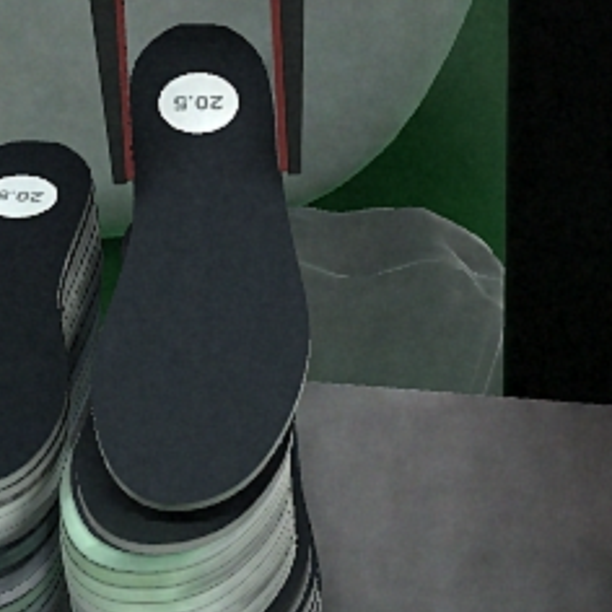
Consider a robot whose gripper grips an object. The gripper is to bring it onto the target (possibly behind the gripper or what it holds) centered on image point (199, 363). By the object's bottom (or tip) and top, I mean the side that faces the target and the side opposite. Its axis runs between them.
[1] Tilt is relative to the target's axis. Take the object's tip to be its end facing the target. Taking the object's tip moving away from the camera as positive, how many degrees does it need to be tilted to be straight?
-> -18°
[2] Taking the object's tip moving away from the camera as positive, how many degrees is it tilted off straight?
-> 18°
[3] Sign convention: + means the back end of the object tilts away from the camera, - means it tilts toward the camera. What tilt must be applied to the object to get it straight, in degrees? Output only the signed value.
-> +18
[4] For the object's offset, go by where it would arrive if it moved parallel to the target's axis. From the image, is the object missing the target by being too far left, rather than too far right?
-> No
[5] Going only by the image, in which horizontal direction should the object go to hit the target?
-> Leftward
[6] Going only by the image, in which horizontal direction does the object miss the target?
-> Rightward
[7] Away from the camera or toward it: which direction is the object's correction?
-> Toward the camera.
